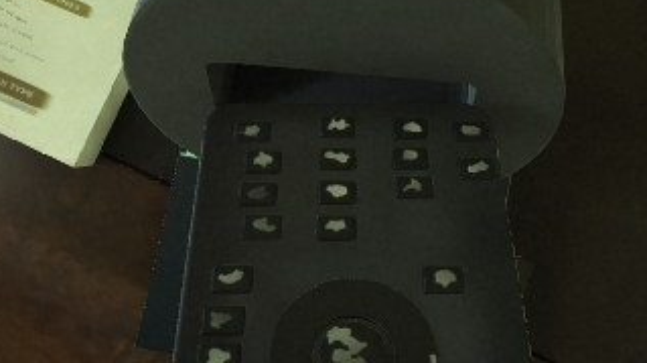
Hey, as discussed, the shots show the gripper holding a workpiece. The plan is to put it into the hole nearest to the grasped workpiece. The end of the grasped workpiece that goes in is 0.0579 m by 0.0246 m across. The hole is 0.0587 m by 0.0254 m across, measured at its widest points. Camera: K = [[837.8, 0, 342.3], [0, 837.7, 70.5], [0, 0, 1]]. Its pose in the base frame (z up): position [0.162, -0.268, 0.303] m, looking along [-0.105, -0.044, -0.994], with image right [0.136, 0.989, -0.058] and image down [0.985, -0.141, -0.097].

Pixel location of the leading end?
(348, 134)

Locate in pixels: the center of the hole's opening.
(339, 104)

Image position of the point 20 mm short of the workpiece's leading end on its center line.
(349, 214)

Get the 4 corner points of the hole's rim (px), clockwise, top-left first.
(203, 60), (477, 84), (463, 145), (218, 123)

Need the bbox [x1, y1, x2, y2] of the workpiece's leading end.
[217, 100, 480, 166]

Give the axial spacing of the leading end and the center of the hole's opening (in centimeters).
1.07

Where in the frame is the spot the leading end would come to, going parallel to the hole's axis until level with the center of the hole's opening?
(353, 93)

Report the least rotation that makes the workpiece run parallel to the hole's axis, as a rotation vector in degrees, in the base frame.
[5, 6, -6]

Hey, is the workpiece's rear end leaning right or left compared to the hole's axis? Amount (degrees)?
6° right

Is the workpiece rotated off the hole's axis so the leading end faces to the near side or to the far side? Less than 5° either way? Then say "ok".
Far side

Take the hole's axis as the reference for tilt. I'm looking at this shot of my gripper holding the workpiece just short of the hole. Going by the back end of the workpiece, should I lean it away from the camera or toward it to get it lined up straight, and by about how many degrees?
Away from the camera, 8°

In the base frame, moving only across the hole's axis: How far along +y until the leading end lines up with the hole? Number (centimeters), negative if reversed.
-0.36

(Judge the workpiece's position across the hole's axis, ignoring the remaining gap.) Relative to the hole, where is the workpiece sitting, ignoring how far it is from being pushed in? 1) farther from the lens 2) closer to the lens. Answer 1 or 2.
2

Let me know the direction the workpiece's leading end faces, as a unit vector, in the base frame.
[-0.79, 0.07, -0.60]

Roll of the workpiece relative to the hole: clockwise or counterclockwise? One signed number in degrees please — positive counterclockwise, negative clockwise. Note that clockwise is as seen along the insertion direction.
0

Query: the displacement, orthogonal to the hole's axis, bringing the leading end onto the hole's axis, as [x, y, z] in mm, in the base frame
[1.8, -3.6, -4.4]
